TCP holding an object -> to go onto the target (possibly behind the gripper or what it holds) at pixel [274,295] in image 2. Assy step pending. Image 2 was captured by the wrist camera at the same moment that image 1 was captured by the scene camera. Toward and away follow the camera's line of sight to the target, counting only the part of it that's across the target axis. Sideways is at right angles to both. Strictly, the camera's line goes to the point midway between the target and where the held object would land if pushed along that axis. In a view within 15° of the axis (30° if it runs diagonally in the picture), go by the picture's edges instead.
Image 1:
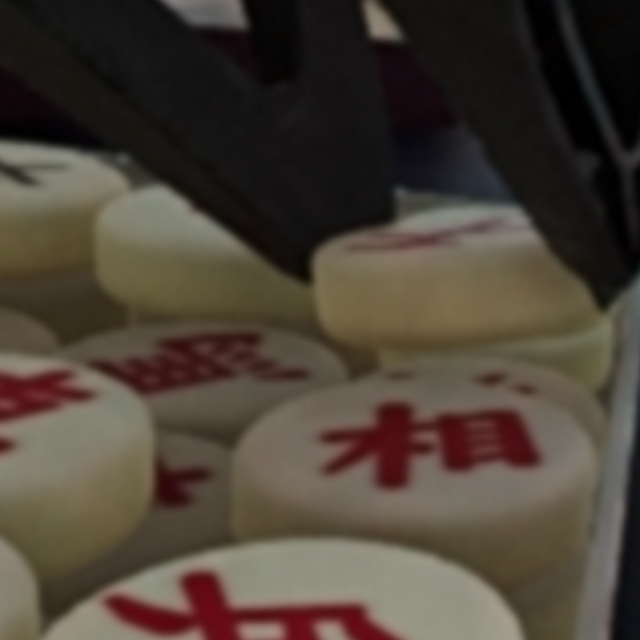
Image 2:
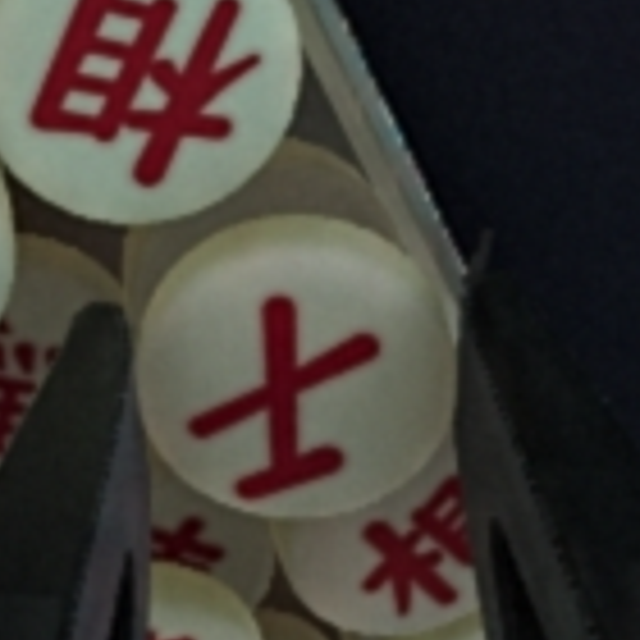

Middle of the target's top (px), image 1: (473,400)
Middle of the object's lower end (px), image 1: (472,323)
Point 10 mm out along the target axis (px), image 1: (479,310)
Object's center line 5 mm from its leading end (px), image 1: (466,274)
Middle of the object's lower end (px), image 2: (295,346)
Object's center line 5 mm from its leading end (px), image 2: (296,373)
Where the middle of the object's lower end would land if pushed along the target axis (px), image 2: (271,301)
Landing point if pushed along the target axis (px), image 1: (467,401)

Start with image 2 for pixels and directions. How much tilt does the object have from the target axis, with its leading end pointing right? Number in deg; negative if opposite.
11

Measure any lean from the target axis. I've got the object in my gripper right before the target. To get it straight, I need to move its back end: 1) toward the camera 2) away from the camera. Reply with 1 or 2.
2

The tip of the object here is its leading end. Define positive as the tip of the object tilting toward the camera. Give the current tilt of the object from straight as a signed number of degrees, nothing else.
-8

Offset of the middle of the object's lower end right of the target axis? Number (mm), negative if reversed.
-0.5

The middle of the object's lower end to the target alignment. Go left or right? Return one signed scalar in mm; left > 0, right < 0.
-0.5

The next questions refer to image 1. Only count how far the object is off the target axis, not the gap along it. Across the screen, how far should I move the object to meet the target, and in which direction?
0.6 mm to the right

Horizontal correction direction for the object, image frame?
right

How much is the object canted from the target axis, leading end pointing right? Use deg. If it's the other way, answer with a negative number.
9

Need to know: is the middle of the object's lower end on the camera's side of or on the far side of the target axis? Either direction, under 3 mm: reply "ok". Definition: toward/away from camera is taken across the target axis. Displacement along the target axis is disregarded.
ok
